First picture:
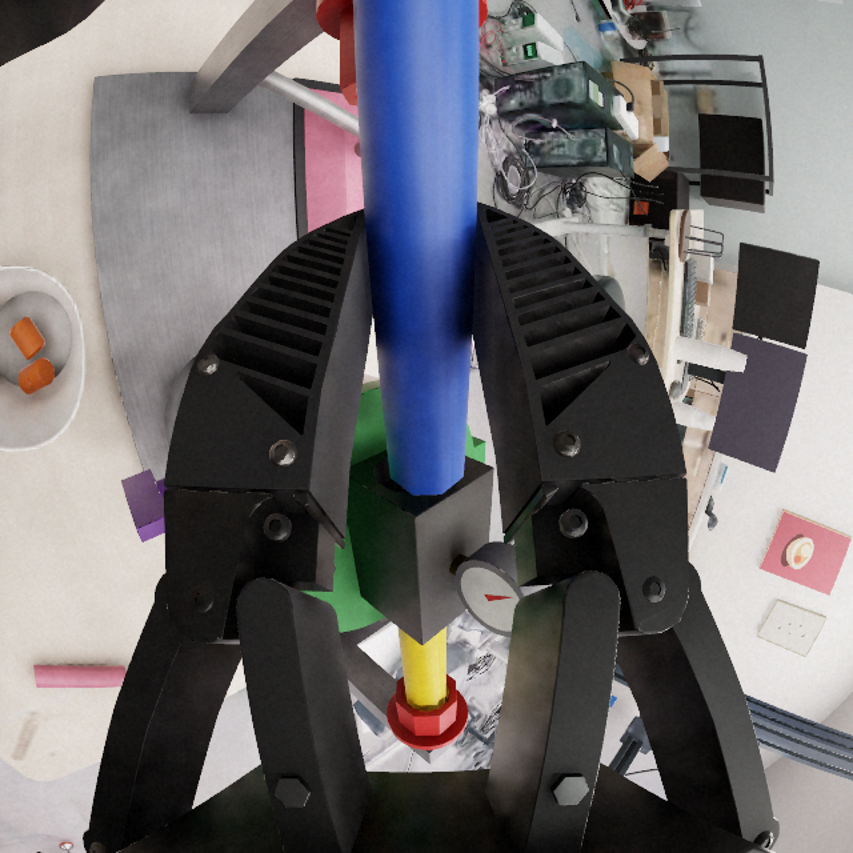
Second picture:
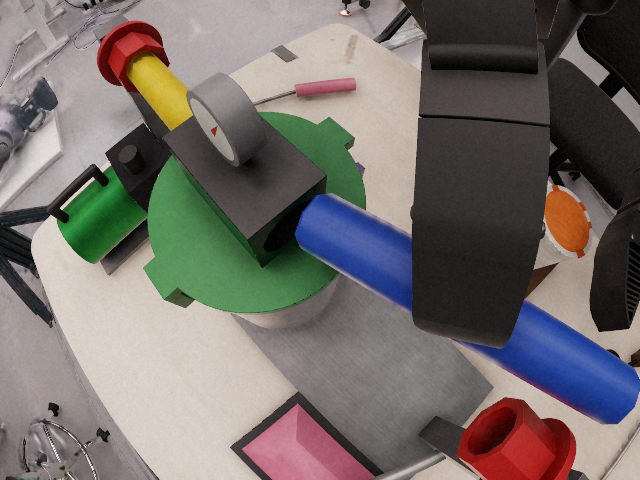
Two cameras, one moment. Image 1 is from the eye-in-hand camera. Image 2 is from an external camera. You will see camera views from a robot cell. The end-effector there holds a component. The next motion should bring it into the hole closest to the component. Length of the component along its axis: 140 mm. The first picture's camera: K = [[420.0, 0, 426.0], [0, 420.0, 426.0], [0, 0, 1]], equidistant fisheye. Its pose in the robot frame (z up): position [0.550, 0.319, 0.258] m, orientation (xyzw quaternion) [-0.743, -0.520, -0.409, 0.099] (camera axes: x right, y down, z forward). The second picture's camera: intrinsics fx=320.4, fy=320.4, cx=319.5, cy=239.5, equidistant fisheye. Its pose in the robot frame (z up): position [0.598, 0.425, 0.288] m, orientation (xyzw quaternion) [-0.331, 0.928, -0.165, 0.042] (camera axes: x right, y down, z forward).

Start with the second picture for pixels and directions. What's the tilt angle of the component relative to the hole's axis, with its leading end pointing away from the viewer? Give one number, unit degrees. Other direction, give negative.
8

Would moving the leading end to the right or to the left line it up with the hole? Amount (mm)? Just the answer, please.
8.2 mm left

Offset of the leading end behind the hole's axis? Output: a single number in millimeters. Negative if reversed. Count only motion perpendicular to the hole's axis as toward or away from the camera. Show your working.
The second picture: leading end at [312, 218], hole at [291, 226]
The first picture: leading end at [426, 469], hole at [416, 469]
Let g be the gap along the axis, d the offset away from the second picture's camera, and s the offset to the right in the second picture
s ≈ 8.2 mm
In the second picture it looks 3.6 mm out along the axis: 0.95 g + 0.32 d - 0.01 s = 3.6
In the first picture it looks 3.2 mm across the axis (right is positive): -0.85 d - 0.53 s = 3.2
Solving: g = 6.9 mm, d = -8.9 mm
So: -8.9
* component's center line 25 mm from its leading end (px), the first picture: [425, 406]
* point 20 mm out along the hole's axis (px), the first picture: [414, 416]
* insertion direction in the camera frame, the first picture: [0.02, 0.91, 0.42]
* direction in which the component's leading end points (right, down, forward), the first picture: [0.02, 0.75, 0.66]
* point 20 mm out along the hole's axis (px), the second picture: [324, 261]
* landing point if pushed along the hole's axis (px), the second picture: [300, 206]
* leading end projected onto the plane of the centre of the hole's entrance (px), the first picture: [427, 488]

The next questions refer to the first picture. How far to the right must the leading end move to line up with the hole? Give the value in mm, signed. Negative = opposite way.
-3.4

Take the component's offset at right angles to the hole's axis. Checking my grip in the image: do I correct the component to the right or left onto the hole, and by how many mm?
Left, 3.4 mm
